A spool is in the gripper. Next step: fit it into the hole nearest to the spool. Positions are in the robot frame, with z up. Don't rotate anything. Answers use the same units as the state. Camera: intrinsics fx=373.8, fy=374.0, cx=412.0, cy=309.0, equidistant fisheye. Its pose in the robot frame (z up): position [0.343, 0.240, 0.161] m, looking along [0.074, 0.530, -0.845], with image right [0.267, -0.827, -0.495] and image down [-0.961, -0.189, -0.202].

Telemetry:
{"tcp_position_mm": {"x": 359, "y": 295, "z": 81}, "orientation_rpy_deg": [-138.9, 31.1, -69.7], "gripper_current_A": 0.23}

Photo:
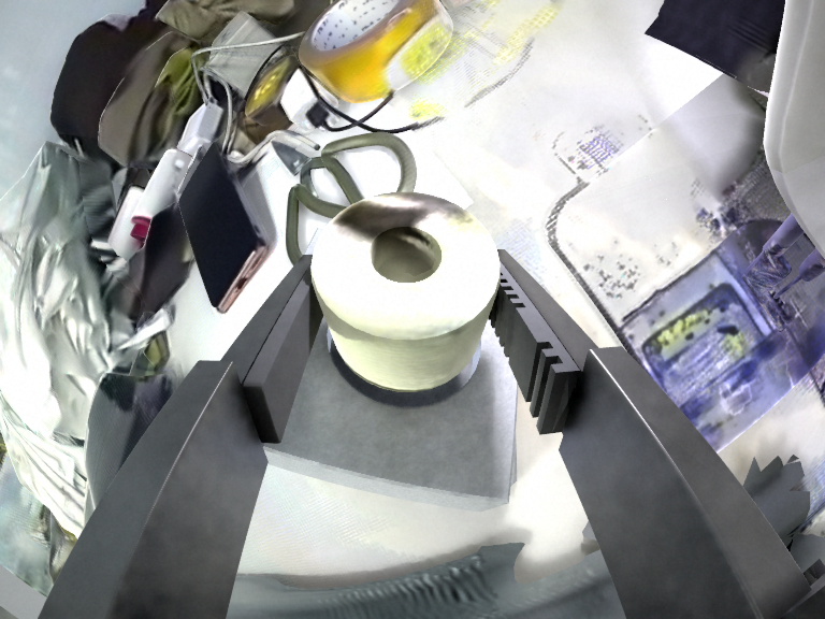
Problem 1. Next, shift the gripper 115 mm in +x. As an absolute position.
{"x": 474, "y": 295, "z": 81}
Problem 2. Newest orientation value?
[-138.9, 31.1, -69.7]
